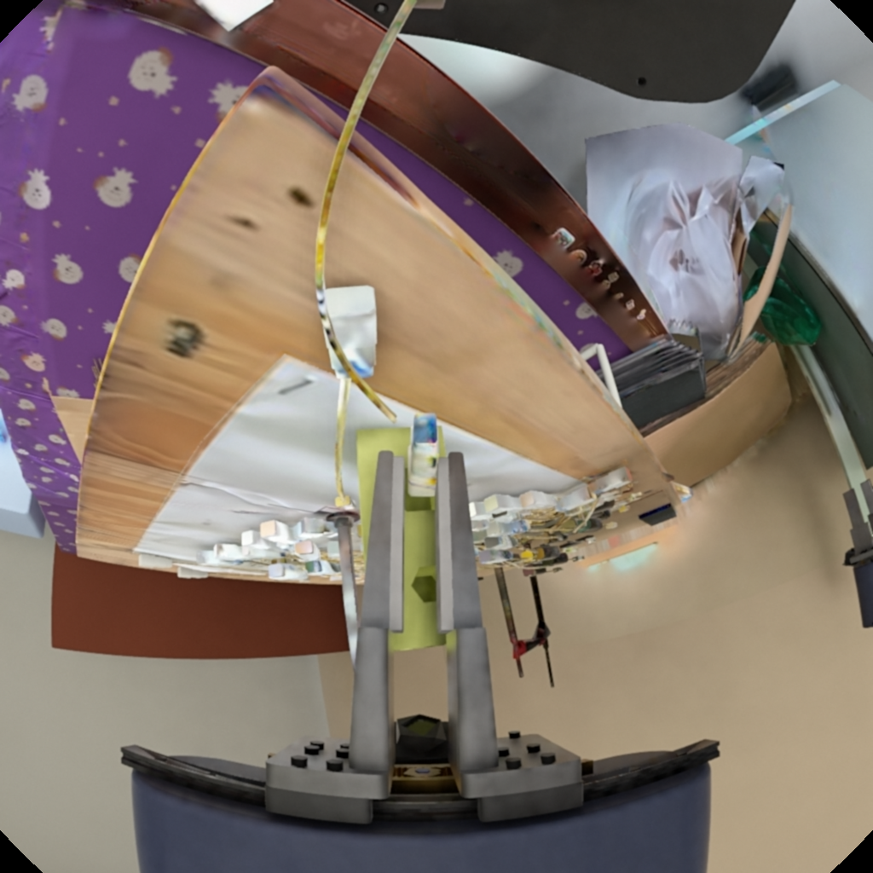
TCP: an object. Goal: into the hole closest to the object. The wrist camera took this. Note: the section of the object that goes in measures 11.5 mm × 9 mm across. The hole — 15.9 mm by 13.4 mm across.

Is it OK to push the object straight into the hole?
No. Tilt the object's rear end 5 degrees right and 4 degrees toward the camera, pivoting on its leading end. Turn it 6 degrees counterclockwise, as seen from its rear end. Then slide it straight in.
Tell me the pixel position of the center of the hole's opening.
(420,488)
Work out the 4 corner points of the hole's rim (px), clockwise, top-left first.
(398,468), (436,466), (442,509), (402,512)
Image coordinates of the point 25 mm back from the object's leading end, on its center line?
(424,439)
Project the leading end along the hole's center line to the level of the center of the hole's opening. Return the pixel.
(419,488)
